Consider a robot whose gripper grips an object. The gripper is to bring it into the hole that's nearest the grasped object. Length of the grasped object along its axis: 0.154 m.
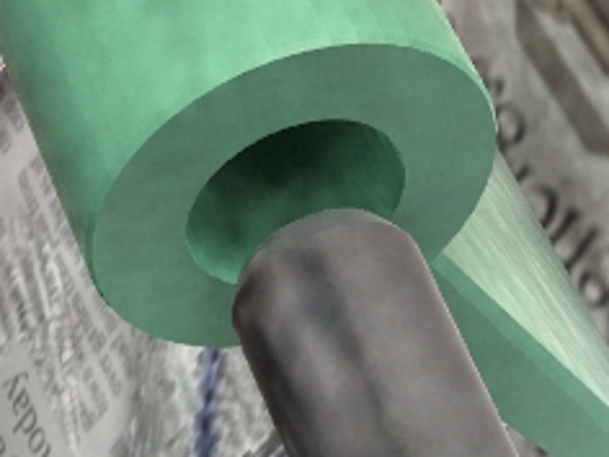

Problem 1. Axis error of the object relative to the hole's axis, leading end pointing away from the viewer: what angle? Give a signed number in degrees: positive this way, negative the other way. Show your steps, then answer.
If it were straight, the object would be seen about 54° from end-on
It's seen about 58° from end-on
Its tail end leans 58 - 54 = 4° away from the viewer, so its leading end points toward the viewer
=> -4
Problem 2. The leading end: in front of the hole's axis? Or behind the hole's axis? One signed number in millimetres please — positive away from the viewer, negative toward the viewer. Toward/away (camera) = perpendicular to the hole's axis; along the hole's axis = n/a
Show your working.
Leading end at (314, 259), hole at (298, 205)
Gap along the axis ≈ 6.0 mm
Pushed straight in, it lands at (281, 191)
Its miss has a component of 20.5 px toward the viewer
Scale that way ≈ 9.54 px/mm
Offset = 20.5 / 9.54 = 2.1 mm
=> -2.1
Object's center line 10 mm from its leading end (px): (371, 387)
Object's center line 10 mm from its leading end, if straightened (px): (371, 380)
